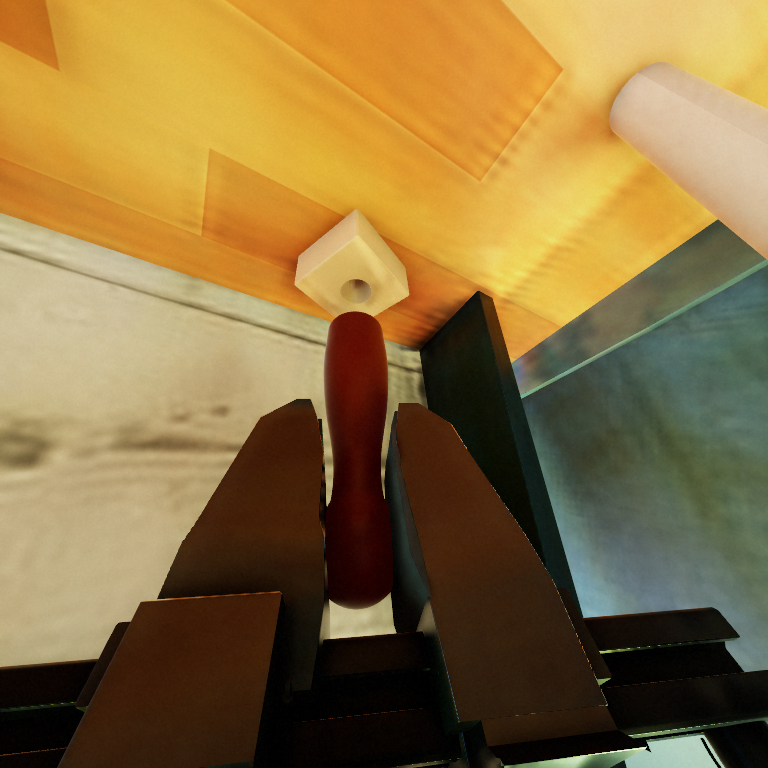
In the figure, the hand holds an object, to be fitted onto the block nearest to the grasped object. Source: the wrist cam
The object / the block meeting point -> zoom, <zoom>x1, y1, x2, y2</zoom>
<zoom>160, 130, 570, 540</zoom>
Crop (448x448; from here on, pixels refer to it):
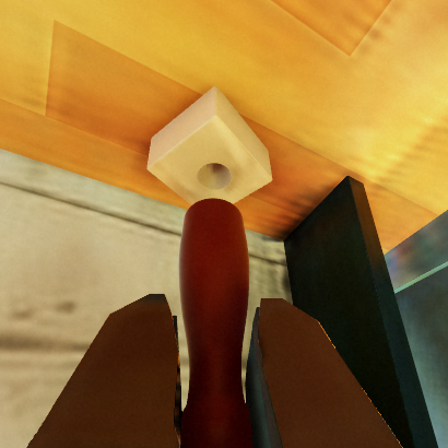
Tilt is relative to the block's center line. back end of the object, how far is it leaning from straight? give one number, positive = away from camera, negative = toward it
-5.8°
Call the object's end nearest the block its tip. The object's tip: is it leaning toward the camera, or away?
away
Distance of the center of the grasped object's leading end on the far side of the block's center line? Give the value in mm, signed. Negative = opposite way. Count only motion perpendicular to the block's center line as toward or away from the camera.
-0.5
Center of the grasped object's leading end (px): (213,221)
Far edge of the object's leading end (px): (213,242)
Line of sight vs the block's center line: 39.8°
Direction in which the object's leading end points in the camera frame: [-0.07, -0.77, 0.63]
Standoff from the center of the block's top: 20.5 mm
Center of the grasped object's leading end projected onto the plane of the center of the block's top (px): (213,174)
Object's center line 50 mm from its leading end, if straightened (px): (215,396)
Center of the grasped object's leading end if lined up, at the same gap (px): (212,222)
